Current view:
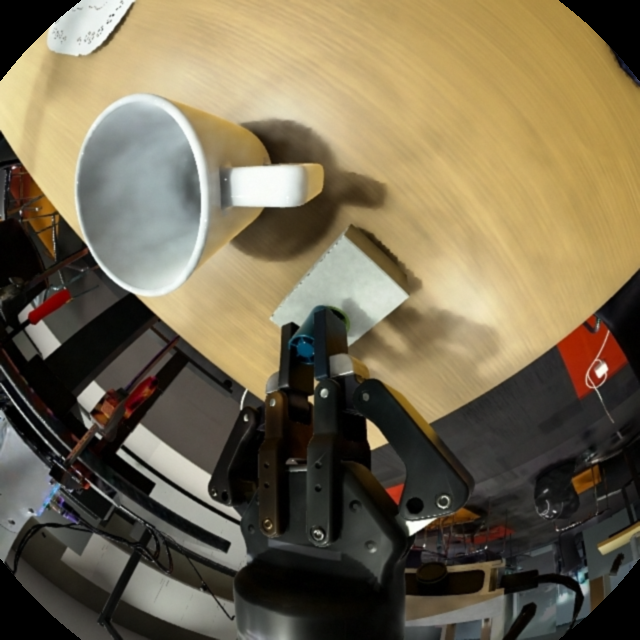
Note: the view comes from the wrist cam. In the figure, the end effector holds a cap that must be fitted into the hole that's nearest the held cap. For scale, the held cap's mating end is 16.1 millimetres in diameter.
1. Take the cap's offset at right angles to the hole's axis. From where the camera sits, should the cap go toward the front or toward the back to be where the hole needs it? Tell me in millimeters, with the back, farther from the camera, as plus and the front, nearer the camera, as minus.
+5.2 mm
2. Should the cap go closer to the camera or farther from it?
Farther
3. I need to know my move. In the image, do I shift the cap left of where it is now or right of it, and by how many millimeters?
Right of it, 6.4 mm
